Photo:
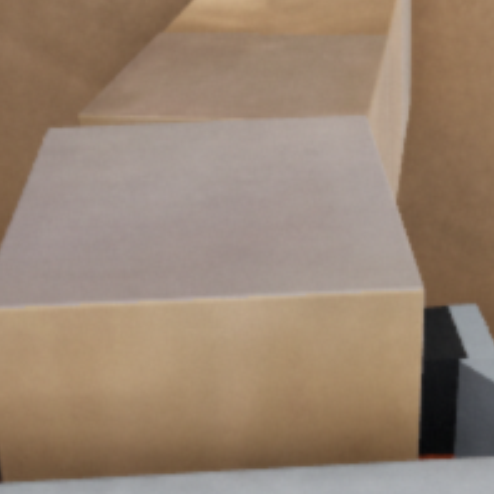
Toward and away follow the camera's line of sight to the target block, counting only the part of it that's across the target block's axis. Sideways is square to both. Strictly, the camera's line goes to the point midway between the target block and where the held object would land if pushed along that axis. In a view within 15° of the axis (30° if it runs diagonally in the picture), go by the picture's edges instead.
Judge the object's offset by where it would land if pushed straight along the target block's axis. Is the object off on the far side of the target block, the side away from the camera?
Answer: No
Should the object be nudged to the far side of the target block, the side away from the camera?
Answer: Yes
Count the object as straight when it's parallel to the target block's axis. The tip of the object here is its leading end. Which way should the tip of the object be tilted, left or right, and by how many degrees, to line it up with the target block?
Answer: Right, 12 degrees
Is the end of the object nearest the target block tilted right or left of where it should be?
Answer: left
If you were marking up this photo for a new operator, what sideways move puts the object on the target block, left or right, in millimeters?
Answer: Right, 2 mm
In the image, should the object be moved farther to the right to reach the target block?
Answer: Yes
